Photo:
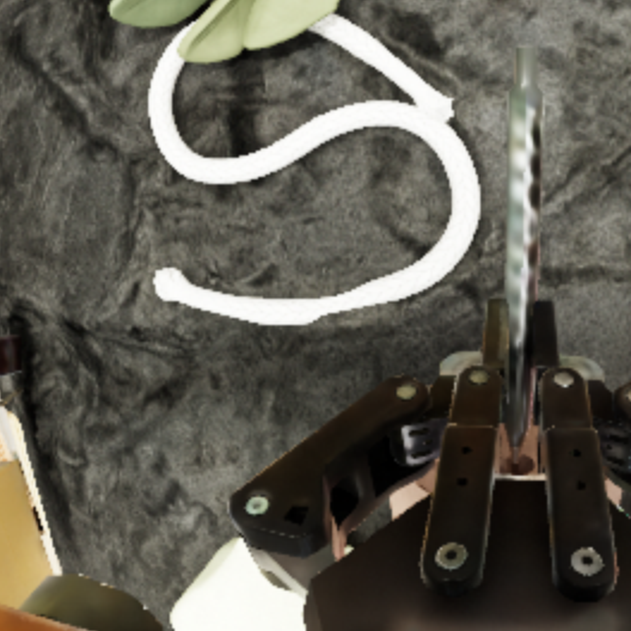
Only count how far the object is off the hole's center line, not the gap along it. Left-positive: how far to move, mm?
-1.7 mm
